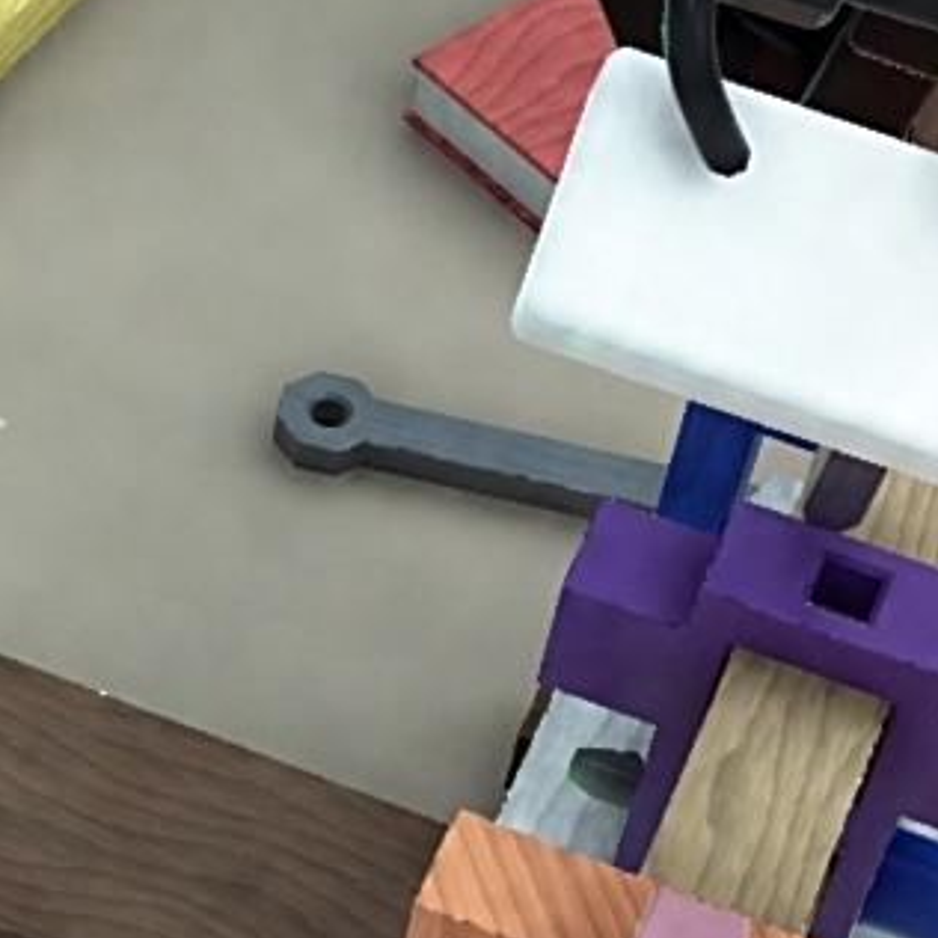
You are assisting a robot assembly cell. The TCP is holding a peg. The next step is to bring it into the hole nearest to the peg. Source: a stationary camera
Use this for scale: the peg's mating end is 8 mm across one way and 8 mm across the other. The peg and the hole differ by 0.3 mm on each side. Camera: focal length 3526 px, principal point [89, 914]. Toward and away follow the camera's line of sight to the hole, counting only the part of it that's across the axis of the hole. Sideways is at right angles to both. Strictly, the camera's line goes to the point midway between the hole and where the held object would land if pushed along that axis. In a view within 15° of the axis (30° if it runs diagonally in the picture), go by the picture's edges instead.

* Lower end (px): [825, 514]
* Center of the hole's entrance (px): [846, 587]
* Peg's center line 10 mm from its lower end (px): [845, 474]
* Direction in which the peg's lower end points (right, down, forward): [-0.08, 0.43, 0.90]
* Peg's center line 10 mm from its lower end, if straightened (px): [842, 464]
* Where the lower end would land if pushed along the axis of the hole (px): [819, 531]
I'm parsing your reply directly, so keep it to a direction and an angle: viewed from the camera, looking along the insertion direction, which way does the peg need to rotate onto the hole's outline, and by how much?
clockwise 11°
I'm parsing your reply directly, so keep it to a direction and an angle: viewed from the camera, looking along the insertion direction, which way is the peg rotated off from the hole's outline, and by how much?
counterclockwise 11°
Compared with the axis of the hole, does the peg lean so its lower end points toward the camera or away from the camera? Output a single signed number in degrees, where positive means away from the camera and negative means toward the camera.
8
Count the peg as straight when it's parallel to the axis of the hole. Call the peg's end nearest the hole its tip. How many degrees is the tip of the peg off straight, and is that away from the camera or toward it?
8°, away from the camera
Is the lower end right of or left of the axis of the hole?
Left
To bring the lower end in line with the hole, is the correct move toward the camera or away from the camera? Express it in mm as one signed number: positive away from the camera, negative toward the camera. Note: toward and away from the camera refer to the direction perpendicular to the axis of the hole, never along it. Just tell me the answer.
-8.0
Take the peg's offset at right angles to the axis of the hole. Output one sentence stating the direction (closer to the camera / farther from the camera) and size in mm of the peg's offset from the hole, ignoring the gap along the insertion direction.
The peg is 8.0 mm farther from the camera.
